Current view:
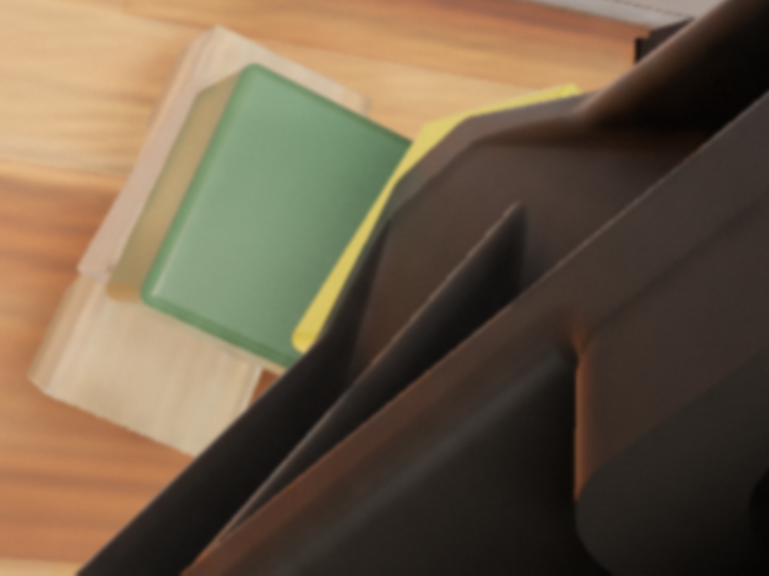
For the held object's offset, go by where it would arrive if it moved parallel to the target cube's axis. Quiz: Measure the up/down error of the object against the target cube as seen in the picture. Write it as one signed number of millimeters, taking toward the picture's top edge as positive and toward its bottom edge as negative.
-7.4 mm

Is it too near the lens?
No

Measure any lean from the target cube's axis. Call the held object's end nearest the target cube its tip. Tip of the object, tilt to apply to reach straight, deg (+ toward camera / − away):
-5.6°

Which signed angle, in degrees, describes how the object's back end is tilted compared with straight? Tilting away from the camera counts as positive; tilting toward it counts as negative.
+5.6°

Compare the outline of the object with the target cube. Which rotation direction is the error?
Clockwise

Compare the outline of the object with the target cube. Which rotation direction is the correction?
Counterclockwise

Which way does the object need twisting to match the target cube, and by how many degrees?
Counterclockwise, 11.5°
